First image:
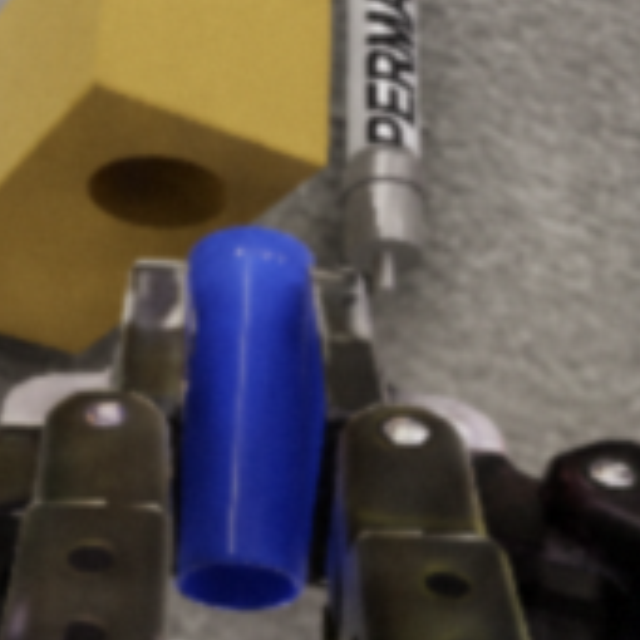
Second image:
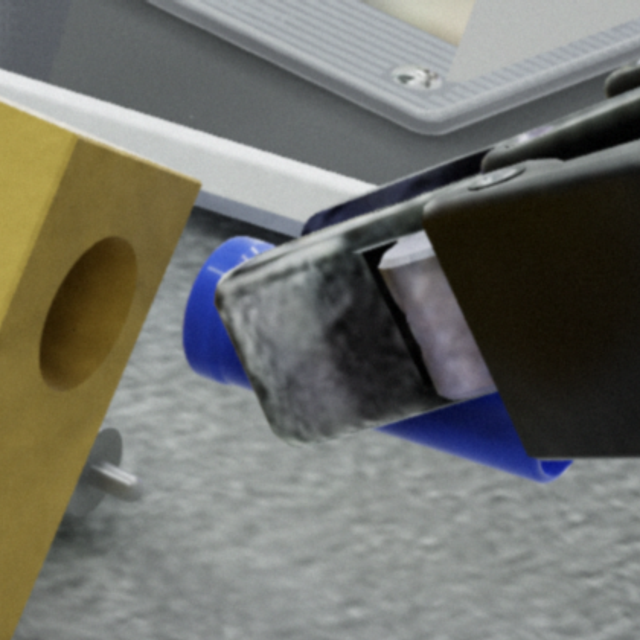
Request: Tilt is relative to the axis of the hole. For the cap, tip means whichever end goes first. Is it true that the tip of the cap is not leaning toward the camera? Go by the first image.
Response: Yes

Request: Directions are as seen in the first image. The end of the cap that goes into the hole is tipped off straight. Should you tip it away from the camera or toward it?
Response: toward

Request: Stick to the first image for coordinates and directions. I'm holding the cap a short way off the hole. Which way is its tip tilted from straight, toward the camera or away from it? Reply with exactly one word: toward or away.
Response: away

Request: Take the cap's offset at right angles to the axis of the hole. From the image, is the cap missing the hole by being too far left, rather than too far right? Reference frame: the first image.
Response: No

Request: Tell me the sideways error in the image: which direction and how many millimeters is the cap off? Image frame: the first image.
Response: Right, 13.0 mm
